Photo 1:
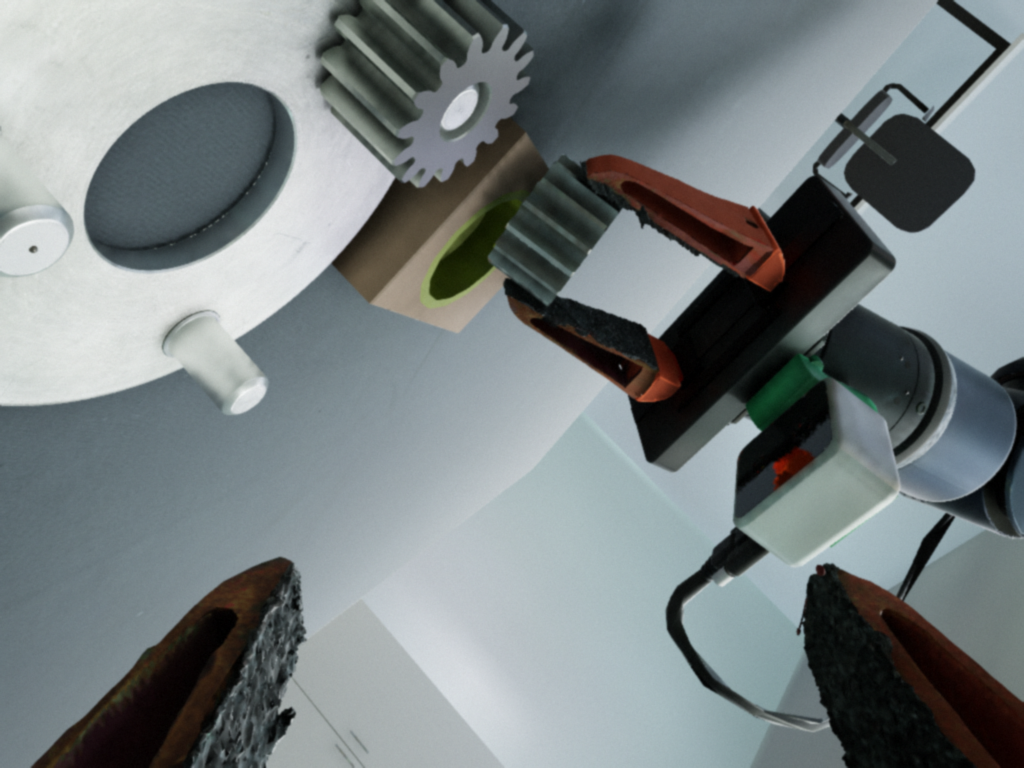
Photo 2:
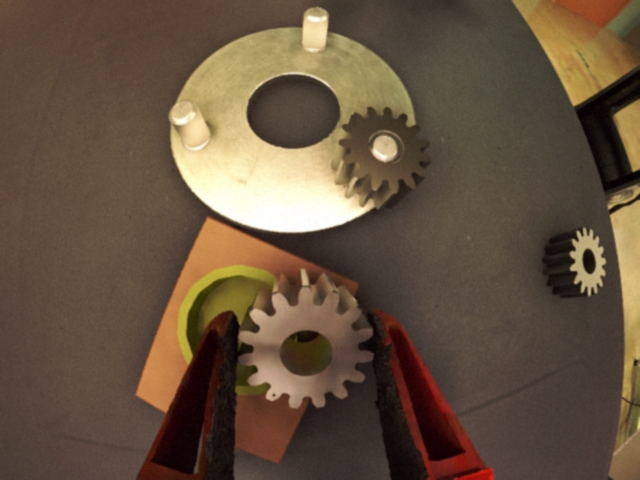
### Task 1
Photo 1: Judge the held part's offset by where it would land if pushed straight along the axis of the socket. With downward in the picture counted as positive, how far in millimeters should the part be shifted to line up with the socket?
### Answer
+21.3 mm
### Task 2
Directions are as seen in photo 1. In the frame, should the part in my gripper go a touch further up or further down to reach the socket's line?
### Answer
down
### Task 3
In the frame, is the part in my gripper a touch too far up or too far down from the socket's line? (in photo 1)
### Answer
up
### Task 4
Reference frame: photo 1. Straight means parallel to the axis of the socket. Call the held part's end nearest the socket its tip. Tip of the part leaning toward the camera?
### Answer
Yes
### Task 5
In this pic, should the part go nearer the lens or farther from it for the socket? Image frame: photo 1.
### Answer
Farther
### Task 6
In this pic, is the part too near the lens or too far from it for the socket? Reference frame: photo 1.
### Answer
Too near
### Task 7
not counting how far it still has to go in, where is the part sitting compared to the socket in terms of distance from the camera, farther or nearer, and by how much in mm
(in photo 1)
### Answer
nearer, 14.2 mm
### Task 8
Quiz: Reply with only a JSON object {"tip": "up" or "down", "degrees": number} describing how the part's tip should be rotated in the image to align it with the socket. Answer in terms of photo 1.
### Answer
{"tip": "up", "degrees": 7}
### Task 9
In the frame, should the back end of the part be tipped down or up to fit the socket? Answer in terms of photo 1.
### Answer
down
